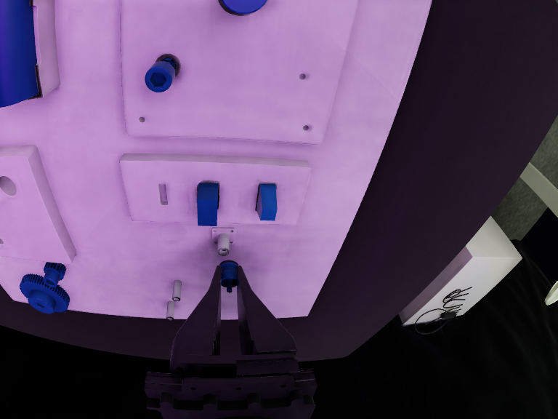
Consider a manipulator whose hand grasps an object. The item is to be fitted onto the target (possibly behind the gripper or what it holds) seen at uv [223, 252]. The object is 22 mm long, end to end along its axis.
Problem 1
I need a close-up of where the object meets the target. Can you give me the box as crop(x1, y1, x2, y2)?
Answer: crop(180, 210, 280, 310)
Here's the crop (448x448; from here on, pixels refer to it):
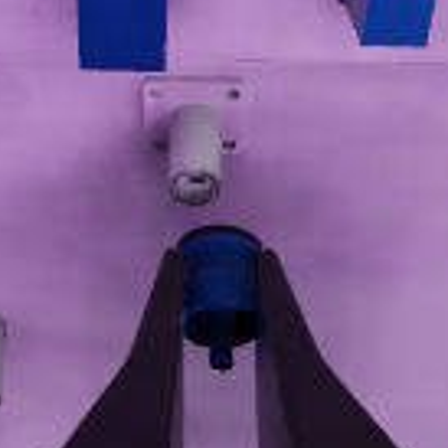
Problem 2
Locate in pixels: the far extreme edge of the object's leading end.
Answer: (219, 276)
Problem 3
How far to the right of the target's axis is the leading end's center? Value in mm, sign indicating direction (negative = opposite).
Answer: 4
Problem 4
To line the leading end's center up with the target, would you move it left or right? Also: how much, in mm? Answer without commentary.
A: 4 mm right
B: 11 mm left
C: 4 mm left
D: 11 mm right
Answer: C
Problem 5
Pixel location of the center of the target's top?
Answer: (195, 189)
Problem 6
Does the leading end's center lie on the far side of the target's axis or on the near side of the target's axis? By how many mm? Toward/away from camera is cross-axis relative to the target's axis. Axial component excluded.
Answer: far side, 5 mm
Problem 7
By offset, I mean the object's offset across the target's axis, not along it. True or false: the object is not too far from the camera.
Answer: False
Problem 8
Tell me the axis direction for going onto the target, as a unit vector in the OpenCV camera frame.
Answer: [-0.14, -0.66, 0.74]
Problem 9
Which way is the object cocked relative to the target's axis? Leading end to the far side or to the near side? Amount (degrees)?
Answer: 0 degrees
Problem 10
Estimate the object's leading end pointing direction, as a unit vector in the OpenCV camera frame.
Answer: [-0.13, -0.66, 0.74]
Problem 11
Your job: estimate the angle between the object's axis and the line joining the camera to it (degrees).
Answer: 53 degrees
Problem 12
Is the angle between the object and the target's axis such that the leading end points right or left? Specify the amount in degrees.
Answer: right, 1 degree
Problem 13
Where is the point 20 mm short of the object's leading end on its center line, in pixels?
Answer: (221, 355)
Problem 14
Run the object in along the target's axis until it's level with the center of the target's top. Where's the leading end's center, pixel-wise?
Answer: (217, 209)
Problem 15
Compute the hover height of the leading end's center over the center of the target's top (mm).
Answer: 8 mm
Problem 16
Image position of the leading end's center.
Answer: (219, 250)
